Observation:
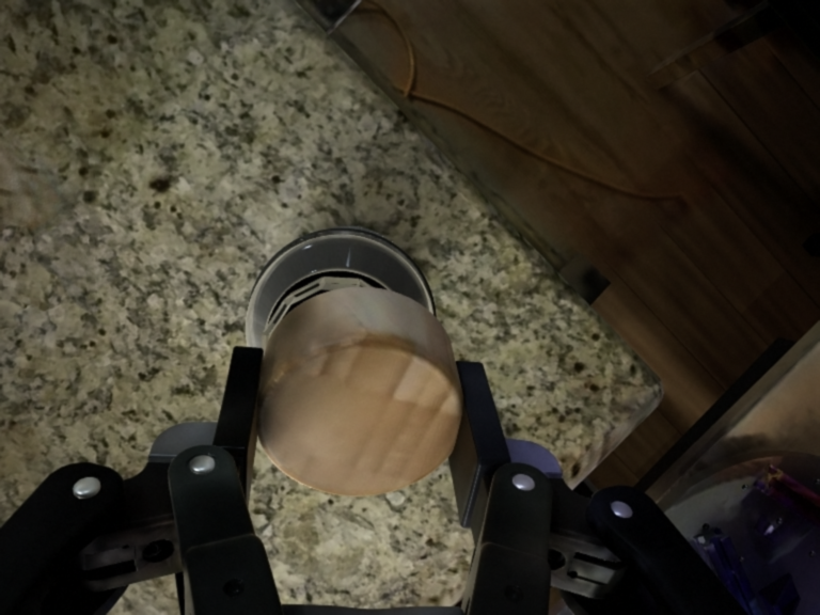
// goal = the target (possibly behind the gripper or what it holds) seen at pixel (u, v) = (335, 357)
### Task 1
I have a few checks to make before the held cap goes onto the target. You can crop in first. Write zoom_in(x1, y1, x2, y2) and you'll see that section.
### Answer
zoom_in(160, 170, 550, 560)
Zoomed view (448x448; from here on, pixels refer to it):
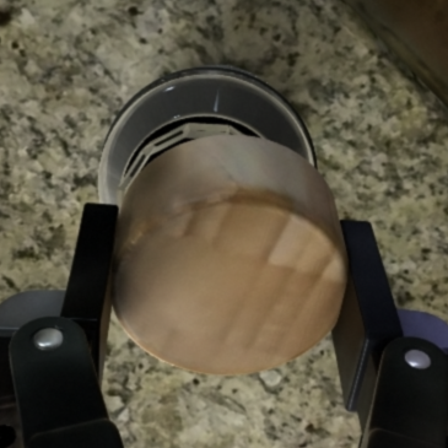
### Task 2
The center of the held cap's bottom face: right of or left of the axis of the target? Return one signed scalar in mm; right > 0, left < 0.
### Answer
+7
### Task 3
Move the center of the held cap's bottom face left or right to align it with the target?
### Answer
left
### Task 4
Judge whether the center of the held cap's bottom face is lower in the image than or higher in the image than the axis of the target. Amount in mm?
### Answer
higher, 1 mm
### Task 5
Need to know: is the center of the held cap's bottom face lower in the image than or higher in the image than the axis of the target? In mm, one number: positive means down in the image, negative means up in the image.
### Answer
-1
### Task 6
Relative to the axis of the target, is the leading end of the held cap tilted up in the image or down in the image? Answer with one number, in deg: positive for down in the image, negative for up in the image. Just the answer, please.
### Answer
-25
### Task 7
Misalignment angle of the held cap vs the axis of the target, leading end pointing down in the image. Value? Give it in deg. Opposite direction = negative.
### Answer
-25
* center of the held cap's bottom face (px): (229, 226)
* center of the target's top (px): (202, 216)
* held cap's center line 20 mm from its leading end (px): (231, 285)
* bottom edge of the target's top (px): (203, 300)
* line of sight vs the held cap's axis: 37°
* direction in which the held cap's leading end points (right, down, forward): [-0.08, -0.54, 0.84]
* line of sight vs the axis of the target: 12°
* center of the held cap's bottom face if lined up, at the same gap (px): (199, 229)
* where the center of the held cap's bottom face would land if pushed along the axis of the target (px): (229, 213)
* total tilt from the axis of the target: 25°
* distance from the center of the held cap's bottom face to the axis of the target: 7 mm
